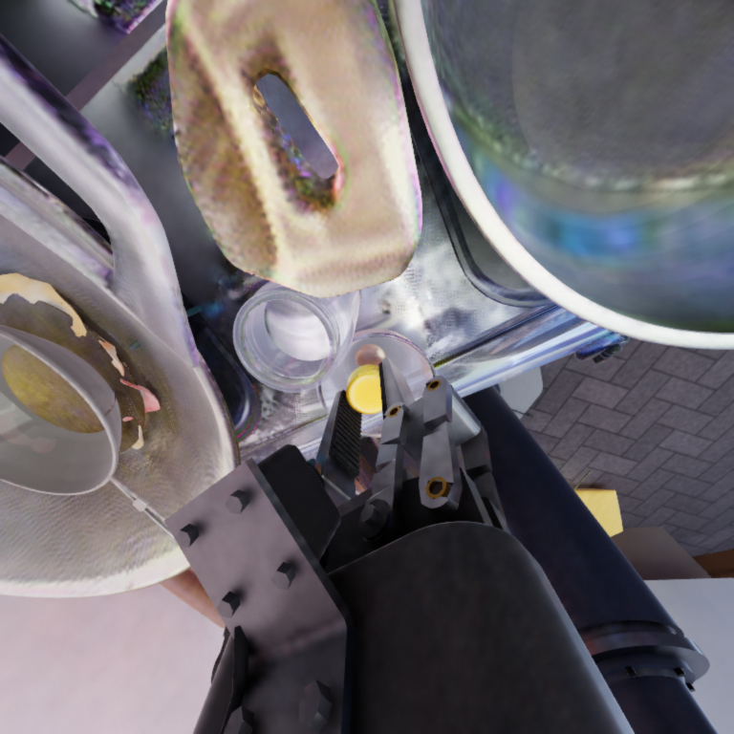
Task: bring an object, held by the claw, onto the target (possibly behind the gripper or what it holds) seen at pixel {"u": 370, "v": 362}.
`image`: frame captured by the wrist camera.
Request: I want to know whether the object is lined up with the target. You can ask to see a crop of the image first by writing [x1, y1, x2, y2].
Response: [310, 340, 410, 440]
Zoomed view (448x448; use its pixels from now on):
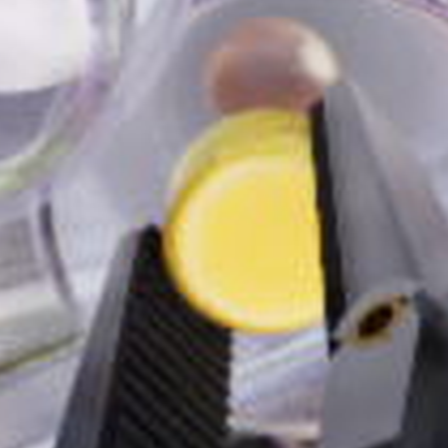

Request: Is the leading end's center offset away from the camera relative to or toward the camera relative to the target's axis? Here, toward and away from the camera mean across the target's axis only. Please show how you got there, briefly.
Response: Leading end at (266, 199), target at (270, 100)
Gap along the axis ≈ 29.1 mm
Pushed straight on, it lands at (273, 119)
Its miss has a component of 18.9 px away from the camera
Scale that way ≈ 5.07 px/mm
Offset = 18.9 / 5.07 = 3.7 mm
Final answer: Away

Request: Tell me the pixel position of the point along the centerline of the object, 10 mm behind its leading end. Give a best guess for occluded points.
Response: (269, 232)

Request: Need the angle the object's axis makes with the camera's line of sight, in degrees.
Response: 29°

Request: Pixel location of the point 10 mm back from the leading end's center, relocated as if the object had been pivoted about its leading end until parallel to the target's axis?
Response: (264, 233)
